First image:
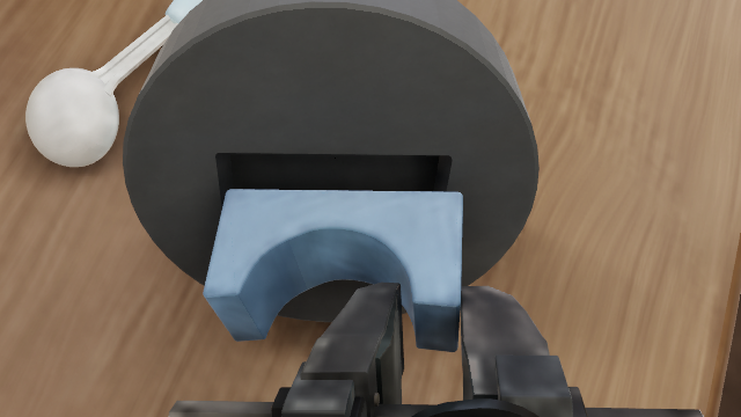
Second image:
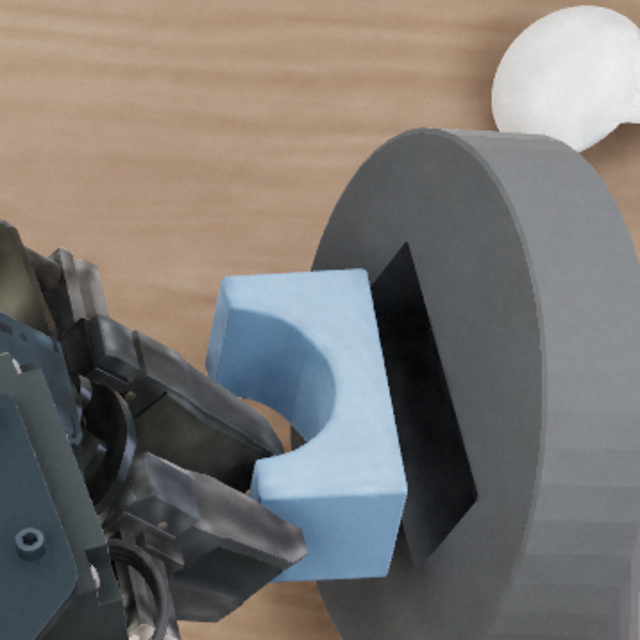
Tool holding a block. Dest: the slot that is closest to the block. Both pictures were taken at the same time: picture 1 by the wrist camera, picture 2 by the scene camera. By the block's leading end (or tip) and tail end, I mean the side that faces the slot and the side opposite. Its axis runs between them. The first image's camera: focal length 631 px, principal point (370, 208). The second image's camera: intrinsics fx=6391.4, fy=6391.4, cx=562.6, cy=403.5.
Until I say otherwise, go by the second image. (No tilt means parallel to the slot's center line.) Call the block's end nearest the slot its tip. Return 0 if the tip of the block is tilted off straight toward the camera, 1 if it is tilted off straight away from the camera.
0
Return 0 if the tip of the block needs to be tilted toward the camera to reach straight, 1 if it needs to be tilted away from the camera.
1
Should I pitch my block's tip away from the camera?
Yes.
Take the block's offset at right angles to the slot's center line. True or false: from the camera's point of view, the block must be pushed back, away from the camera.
True
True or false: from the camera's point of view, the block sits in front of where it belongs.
True
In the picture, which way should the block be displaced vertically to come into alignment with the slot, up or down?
Up
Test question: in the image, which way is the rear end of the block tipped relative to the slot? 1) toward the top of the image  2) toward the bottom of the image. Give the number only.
2
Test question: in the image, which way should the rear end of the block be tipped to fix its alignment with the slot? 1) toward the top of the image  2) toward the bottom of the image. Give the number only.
1
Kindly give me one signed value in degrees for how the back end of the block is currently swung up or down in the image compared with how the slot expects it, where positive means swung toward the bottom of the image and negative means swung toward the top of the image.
+2°
